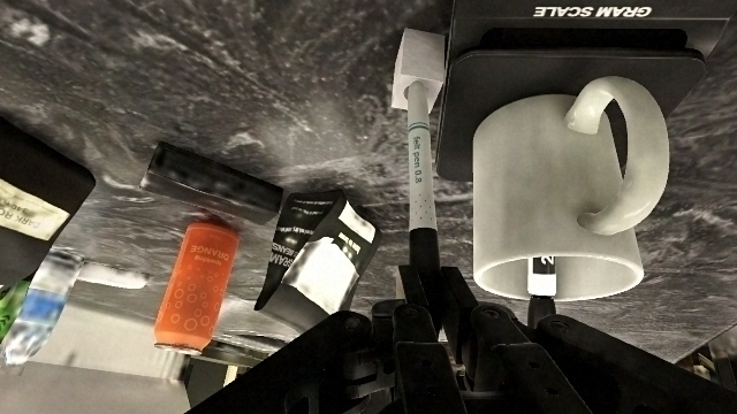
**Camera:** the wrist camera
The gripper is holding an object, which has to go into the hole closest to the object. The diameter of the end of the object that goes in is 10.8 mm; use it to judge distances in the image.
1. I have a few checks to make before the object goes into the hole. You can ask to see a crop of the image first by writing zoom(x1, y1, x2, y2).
zoom(360, 30, 480, 150)
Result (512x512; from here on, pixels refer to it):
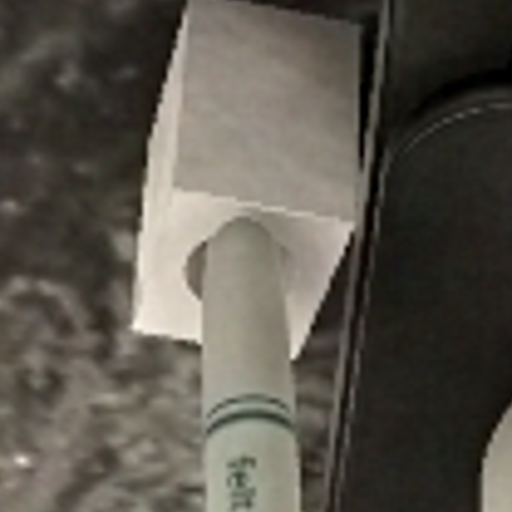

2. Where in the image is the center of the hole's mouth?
[240, 272]

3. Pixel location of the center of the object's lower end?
[240, 231]

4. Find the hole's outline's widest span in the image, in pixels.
114 px

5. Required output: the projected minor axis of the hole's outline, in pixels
80 px

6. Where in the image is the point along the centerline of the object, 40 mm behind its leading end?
[253, 495]

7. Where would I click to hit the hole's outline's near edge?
[243, 231]

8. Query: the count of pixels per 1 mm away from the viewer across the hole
5.5

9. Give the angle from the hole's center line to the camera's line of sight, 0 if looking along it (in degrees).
47 degrees

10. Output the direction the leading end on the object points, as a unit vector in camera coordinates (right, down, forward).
[0.02, -0.90, 0.44]

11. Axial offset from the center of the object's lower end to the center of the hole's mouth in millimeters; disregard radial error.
1 mm

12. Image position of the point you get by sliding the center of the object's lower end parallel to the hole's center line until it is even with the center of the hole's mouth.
[241, 225]

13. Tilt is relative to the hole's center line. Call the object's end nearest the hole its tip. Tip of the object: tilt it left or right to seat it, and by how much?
Right by 5°

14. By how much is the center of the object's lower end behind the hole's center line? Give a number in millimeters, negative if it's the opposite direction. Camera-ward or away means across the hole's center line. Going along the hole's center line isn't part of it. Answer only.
-8

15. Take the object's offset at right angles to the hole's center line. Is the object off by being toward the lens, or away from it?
Toward the lens, 8 mm.
